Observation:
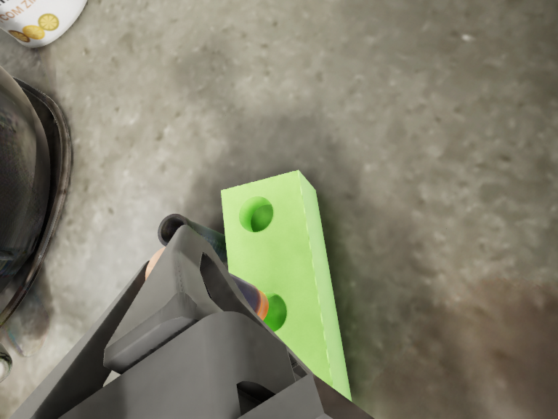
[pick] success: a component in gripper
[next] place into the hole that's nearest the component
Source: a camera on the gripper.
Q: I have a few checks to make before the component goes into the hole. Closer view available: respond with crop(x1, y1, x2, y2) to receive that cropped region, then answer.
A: crop(170, 230, 310, 370)
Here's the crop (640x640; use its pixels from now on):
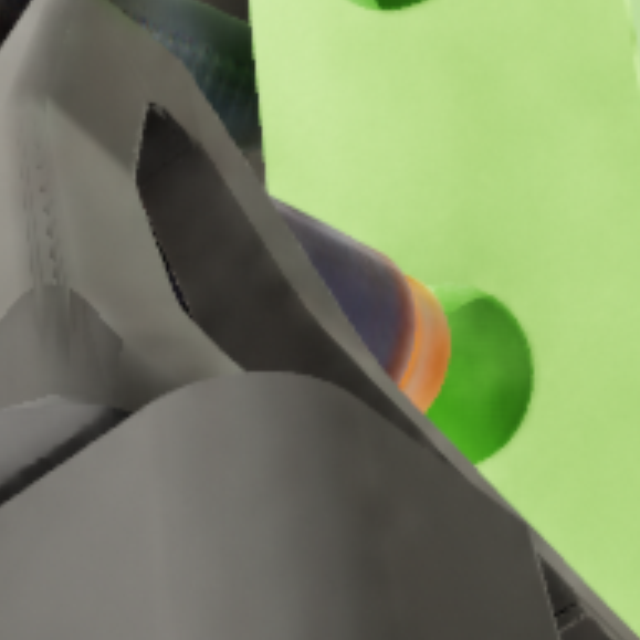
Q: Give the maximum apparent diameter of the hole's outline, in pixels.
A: 187 px
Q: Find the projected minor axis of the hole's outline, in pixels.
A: 169 px
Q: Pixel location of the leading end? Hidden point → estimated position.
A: [379, 357]
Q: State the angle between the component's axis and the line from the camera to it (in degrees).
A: 35 degrees
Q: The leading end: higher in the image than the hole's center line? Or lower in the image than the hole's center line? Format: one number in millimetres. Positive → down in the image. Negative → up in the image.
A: -0.9
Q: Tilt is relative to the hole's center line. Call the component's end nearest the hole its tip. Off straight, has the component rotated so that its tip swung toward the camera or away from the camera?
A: Toward the camera
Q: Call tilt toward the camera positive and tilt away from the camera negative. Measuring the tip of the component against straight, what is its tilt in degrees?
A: +12°
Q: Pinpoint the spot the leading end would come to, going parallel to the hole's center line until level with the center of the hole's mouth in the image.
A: [468, 369]
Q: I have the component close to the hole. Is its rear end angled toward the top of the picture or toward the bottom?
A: Top
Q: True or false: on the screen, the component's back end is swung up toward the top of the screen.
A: True
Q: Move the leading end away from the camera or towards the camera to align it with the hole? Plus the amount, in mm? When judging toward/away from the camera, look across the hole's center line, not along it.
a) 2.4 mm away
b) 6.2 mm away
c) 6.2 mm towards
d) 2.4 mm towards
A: a
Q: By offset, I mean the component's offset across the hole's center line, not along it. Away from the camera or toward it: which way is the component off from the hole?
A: toward
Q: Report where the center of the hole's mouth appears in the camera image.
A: [447, 375]
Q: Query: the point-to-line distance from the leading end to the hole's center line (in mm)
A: 2.6 mm
